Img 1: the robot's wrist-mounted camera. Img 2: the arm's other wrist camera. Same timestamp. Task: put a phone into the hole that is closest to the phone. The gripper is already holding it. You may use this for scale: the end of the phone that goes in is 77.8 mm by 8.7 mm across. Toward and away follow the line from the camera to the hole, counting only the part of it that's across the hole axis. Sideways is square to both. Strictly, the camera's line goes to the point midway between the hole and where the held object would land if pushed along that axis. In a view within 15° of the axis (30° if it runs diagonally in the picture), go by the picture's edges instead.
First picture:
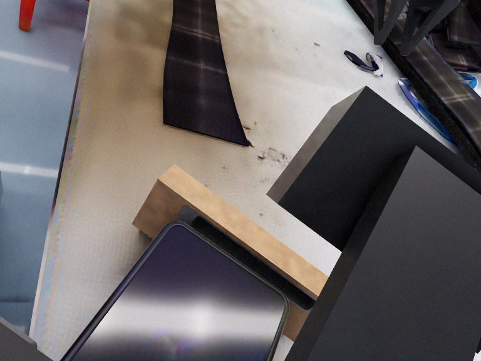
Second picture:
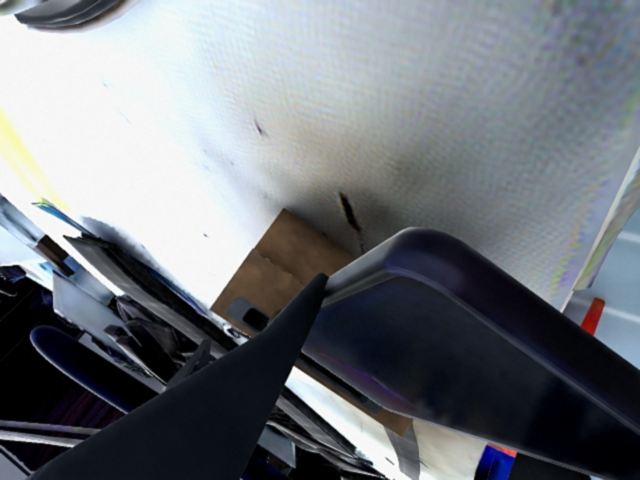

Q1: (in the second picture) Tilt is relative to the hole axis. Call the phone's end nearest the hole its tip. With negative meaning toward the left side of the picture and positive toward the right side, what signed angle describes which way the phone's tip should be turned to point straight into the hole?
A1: +6°

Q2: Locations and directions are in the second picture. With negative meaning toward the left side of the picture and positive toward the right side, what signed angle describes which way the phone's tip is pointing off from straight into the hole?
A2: -6°

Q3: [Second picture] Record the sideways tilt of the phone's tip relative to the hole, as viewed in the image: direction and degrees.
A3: Left, 6°

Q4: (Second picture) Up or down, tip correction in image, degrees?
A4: Up 11°

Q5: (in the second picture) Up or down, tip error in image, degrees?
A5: Down 11°

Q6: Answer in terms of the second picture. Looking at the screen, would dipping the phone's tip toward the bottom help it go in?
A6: No

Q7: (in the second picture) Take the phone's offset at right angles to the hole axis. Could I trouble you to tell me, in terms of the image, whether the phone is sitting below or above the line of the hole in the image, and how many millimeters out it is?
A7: Below, 2.6 mm

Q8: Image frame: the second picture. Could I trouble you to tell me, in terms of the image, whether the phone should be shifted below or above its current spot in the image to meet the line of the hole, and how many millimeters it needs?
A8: Above, 2.6 mm

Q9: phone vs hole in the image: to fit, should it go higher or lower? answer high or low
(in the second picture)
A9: high

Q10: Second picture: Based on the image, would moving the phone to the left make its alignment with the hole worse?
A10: No

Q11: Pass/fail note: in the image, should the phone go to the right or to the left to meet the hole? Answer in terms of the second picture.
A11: To the left

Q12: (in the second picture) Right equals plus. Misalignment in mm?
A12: 10.9 mm
